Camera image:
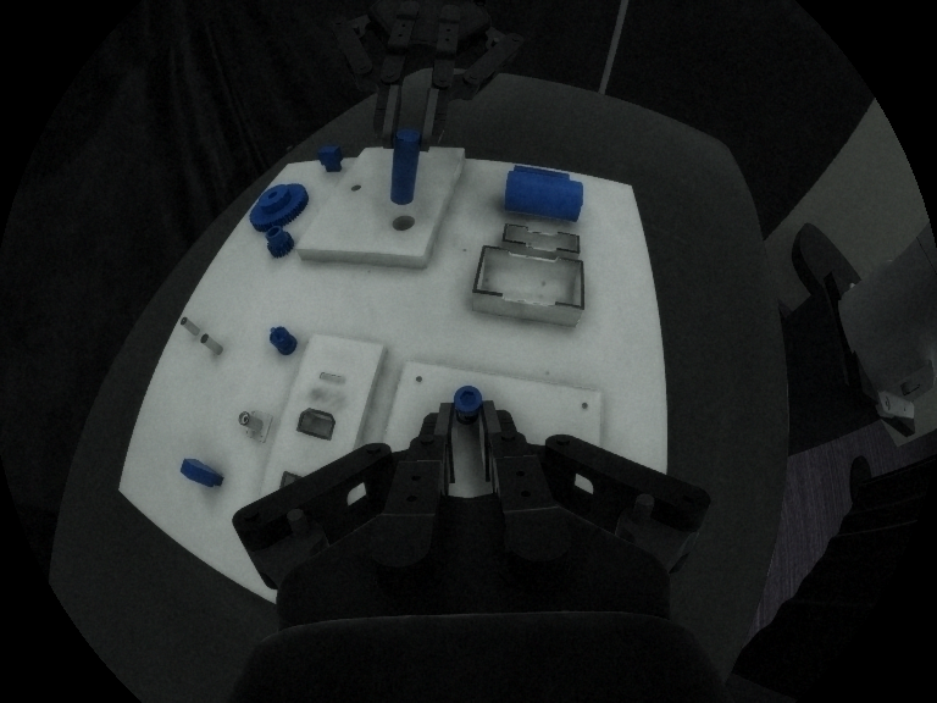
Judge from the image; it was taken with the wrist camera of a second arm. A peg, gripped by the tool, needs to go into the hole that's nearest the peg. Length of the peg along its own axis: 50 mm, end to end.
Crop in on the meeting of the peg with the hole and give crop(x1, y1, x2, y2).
crop(330, 110, 460, 240)
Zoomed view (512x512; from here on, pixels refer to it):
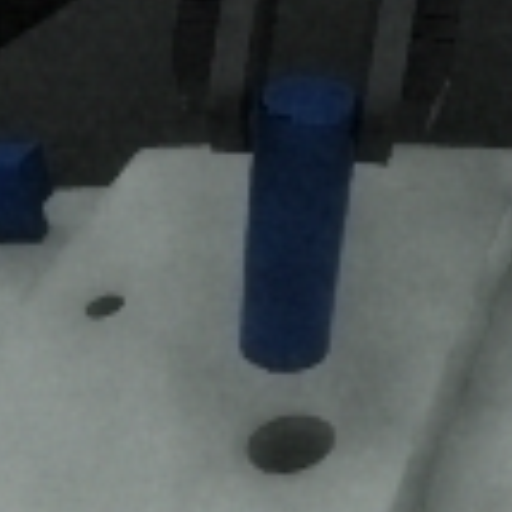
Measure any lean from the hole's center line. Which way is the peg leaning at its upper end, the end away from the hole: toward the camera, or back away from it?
Toward the camera
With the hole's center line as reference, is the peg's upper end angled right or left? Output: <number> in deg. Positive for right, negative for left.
+12
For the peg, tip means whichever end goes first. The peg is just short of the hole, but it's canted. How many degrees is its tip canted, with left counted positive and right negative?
+12°
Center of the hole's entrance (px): [290, 442]
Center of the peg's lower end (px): [284, 346]
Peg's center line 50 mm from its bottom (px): [308, 98]
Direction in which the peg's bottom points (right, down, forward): [-0.20, 0.43, 0.88]
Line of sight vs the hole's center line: 50°
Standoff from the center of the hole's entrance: 22.6 mm
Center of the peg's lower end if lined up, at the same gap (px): [270, 348]
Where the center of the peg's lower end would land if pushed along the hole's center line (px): [303, 440]
